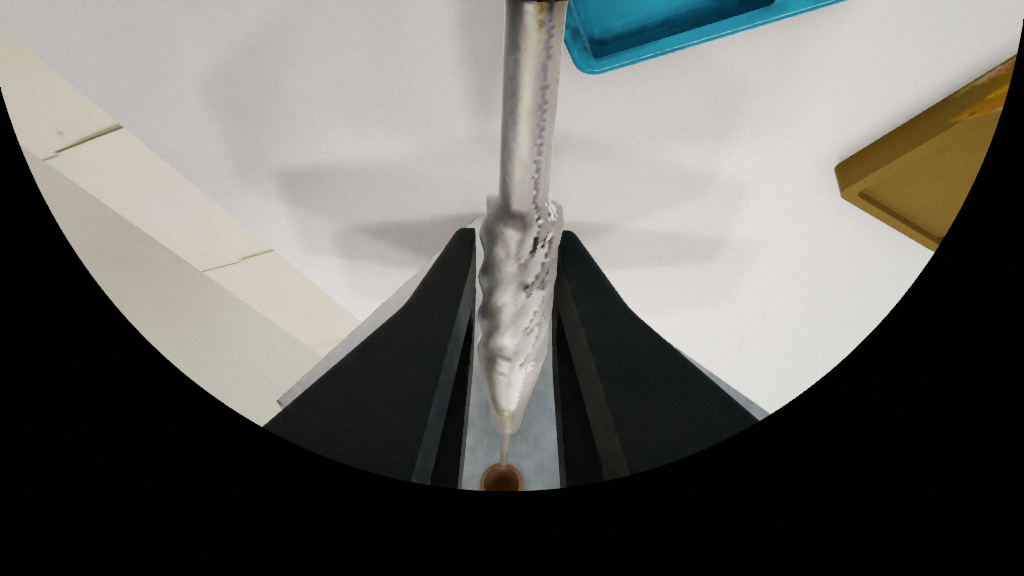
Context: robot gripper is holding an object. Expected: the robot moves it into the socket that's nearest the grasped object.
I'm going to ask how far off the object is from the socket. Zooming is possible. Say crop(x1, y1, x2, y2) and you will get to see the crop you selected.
crop(440, 380, 600, 540)
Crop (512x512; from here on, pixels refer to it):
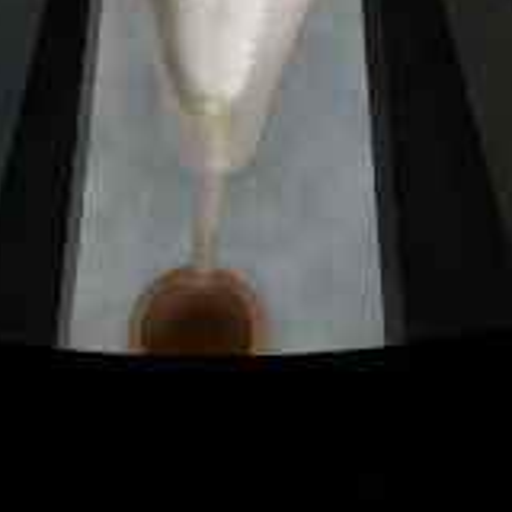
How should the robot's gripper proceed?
Swing the object's rear end 11 deg toward the viewer, pivoting on its leading end. Shift the object 4.8 mm toward the viewer. Then guide it straight in.
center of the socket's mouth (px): (196, 333)
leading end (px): (203, 262)
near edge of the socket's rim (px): (193, 389)
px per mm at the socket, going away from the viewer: 13.0
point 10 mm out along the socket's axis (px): (199, 292)
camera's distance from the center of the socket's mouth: 18.8 cm
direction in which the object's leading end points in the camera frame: [-0.04, 0.67, 0.74]
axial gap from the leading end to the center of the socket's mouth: 2.2 mm
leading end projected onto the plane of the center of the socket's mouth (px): (203, 271)
